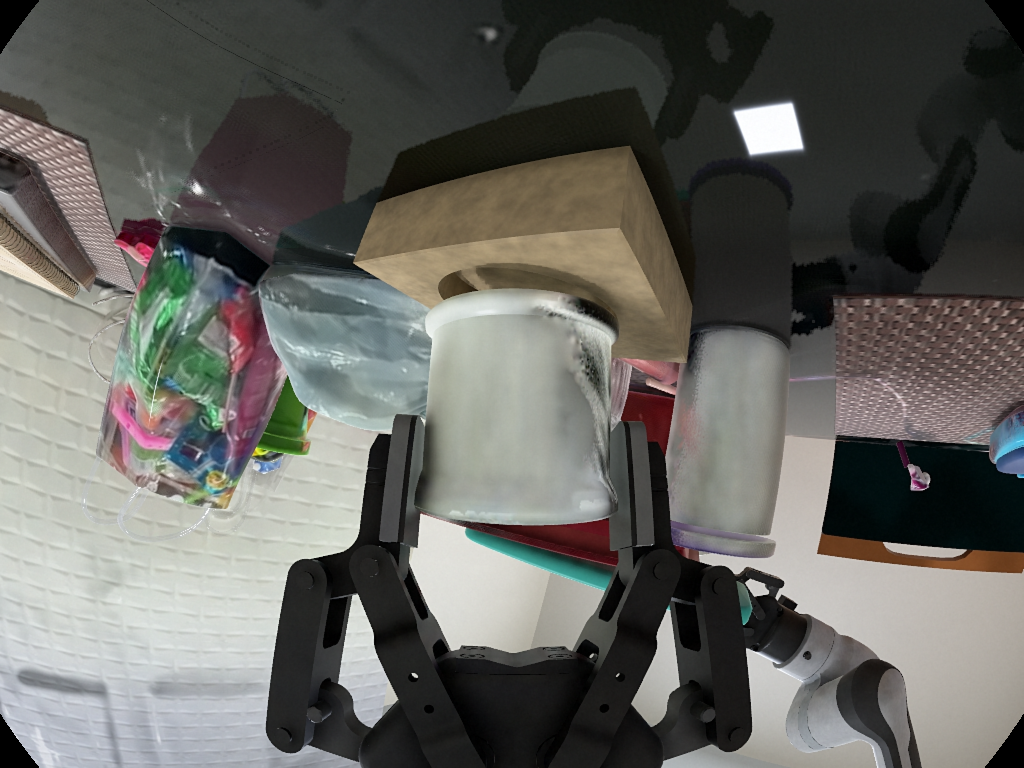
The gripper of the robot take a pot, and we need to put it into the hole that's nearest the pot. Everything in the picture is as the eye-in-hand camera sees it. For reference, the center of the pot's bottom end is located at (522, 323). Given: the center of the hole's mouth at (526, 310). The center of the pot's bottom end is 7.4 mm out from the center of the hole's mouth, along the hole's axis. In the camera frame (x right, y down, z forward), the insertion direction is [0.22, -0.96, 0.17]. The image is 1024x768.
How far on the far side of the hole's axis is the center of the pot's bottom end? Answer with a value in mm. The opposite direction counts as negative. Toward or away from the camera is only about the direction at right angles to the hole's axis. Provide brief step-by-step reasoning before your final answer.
Leading end at (522, 323), hole at (526, 310)
Gap along the axis ≈ 7.4 mm
Pushed straight in, it lands at (527, 303)
Its miss has a component of 7.3 px toward the camera
Scale that way ≈ 0.99 px/mm
Offset = 7.3 / 0.99 = 7.4 mm
Answer: -7.4
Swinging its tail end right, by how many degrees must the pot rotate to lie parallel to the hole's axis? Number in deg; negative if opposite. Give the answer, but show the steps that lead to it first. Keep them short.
Leading end at (522, 323)
50 mm back along its center line: (515, 473)
If it were straight, that would be at (488, 470)
The difference has a component of 27.0 px right
At about 3.12 px/mm, that's 27.0 / 3.12 = 8.7 mm
Its tail end leans asin(8.7 / 50) = 10° that way, so its leading end points left
Answer: -10
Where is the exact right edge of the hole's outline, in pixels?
(614, 332)
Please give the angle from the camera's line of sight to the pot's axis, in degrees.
72 degrees
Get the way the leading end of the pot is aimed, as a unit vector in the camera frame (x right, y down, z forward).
[0.05, -0.99, 0.16]
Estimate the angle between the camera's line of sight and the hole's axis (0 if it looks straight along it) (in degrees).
70 degrees
